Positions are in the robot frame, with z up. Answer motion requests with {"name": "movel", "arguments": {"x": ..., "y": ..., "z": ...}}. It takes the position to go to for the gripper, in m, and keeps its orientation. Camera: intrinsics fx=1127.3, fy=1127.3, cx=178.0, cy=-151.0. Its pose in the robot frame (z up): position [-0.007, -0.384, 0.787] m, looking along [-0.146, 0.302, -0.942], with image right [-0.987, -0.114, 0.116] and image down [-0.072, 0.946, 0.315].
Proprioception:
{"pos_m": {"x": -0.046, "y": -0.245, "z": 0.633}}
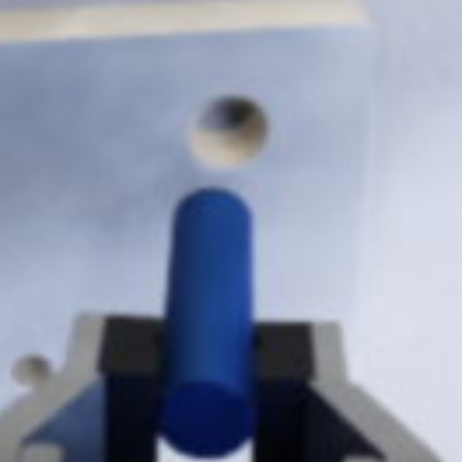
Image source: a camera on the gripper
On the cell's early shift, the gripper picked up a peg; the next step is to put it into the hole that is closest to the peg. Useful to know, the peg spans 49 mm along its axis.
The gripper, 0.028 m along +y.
{"name": "movel", "arguments": {"x": -0.046, "y": -0.217, "z": 0.633}}

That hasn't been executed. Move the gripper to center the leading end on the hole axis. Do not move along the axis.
{"name": "movel", "arguments": {"x": -0.052, "y": -0.251, "z": 0.633}}
